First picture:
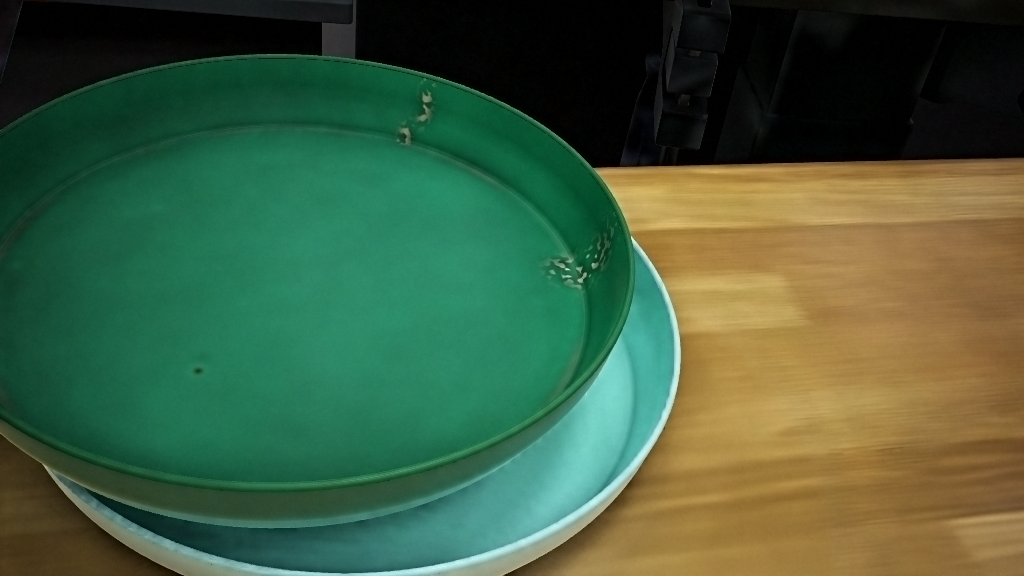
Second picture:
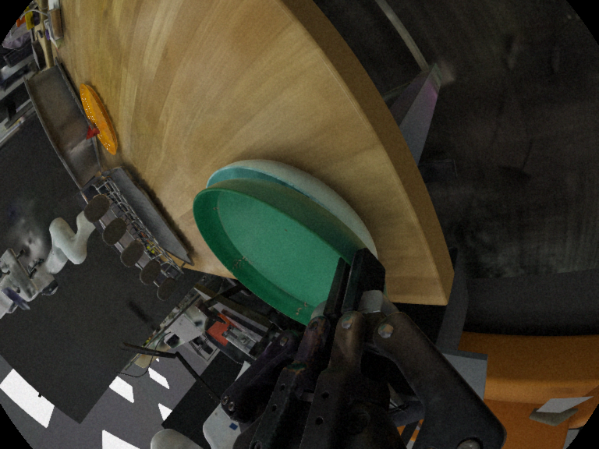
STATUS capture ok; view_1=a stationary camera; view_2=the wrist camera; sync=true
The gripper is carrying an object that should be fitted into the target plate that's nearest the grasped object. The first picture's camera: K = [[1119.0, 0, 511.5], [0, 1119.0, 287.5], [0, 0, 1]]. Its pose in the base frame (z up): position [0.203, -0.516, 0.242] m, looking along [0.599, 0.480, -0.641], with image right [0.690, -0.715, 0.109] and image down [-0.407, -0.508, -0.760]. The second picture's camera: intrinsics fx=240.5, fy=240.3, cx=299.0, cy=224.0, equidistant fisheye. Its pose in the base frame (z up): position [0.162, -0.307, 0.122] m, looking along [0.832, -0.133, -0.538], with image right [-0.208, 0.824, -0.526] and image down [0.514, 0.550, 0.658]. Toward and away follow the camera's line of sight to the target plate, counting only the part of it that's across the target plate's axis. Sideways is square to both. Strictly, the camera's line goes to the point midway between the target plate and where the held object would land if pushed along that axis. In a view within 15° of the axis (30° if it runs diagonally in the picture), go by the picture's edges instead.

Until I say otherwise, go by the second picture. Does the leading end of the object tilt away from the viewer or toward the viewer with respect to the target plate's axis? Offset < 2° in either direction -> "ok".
ok
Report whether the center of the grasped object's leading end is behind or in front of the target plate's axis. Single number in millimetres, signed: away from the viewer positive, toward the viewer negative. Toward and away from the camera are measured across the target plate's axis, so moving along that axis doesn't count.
-12.8
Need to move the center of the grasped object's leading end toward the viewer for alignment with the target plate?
No
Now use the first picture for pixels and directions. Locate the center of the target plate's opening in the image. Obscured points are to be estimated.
(356, 301)
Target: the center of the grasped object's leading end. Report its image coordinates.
(294, 289)
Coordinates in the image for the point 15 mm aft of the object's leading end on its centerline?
(293, 246)
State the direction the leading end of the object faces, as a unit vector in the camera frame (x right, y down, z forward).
[-0.11, 0.77, 0.63]
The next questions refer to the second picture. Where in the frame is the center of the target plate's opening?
(279, 254)
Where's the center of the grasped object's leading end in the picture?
(292, 259)
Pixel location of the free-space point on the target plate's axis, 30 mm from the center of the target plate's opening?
(259, 279)
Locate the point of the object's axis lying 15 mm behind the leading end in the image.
(282, 272)
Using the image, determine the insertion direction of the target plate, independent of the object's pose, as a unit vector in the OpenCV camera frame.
[0.53, -0.66, 0.54]
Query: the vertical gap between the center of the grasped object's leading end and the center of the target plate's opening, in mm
2.2
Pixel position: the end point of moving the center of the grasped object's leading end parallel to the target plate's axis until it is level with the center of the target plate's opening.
(293, 257)
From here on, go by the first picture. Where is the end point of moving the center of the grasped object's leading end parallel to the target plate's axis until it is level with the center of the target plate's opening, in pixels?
(295, 295)
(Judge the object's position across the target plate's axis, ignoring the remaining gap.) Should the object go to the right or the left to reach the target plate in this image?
The right
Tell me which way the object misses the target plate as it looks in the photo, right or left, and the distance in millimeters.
Left, 16.9 millimeters
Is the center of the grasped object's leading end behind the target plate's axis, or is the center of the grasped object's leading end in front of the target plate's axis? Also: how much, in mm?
2.7 mm behind
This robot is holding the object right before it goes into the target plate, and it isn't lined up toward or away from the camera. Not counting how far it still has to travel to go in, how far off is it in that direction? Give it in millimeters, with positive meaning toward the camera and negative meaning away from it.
-2.7 mm
